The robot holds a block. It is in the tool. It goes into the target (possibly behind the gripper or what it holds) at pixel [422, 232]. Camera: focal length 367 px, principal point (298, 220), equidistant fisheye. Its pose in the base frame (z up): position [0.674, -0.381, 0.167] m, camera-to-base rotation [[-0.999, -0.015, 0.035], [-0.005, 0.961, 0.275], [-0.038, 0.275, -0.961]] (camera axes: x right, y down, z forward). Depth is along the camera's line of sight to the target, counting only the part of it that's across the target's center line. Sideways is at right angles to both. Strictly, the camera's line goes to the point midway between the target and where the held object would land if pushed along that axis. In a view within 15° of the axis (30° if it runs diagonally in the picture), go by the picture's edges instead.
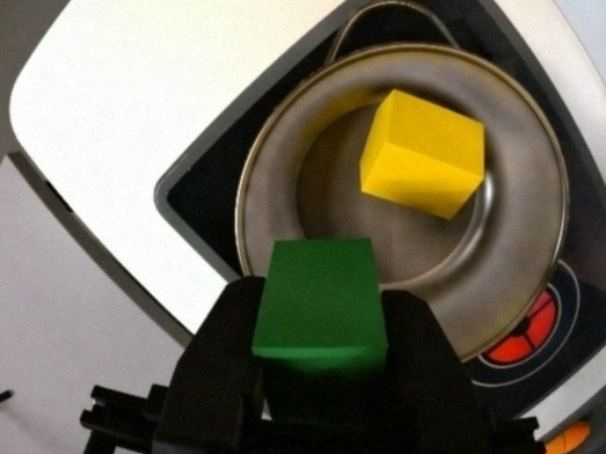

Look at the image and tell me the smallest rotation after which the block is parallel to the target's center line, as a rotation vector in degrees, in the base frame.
[15, -2, 0]
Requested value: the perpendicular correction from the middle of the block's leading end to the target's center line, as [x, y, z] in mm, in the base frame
[-31.5, -15.2, 0.0]
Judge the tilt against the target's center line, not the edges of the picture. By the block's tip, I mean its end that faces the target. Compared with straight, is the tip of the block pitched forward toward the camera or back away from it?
The tip is pitched forward toward the camera.
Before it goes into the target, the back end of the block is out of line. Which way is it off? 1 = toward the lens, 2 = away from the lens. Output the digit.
2
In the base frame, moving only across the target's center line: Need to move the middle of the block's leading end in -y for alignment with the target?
Yes
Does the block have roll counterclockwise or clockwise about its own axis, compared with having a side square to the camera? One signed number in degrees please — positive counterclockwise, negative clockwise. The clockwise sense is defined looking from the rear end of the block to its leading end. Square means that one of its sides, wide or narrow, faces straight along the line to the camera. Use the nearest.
3
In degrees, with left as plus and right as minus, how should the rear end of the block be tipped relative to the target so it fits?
-8°
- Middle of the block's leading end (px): (324, 291)
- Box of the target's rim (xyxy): [242, 50, 564, 374]
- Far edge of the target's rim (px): (462, 359)
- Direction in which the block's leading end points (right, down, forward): [0.07, -0.51, 0.86]
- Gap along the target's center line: 11.7 mm
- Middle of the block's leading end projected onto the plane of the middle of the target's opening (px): (324, 275)
